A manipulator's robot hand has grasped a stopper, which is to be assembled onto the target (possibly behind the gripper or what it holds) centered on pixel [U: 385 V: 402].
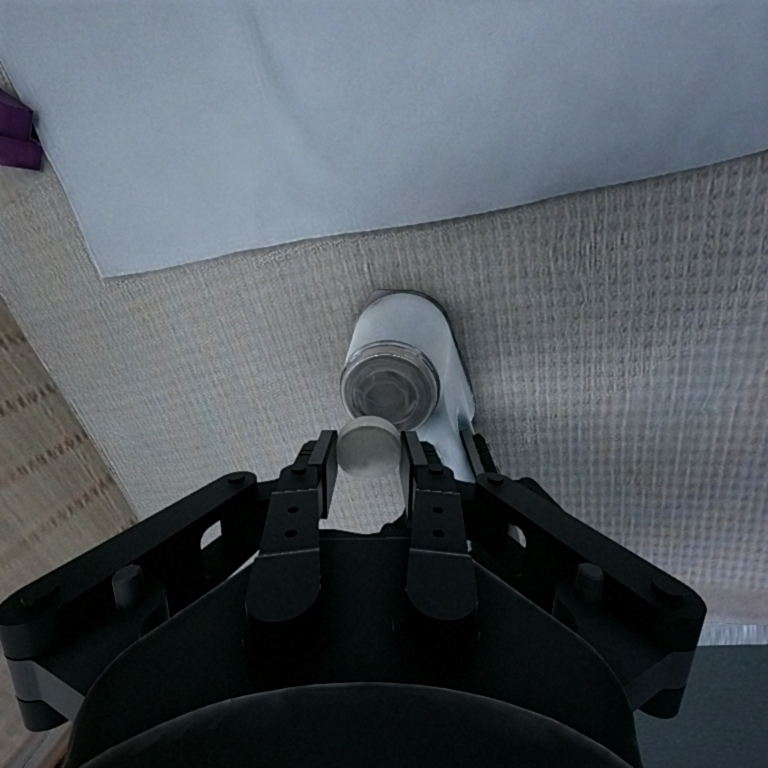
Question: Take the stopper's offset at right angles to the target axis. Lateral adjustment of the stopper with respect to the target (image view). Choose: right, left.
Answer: Right
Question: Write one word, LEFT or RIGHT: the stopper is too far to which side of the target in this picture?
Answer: LEFT
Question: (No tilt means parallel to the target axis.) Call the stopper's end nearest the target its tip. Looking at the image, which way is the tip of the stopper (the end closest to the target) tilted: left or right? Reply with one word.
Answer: left
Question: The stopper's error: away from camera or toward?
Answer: Away from the camera.
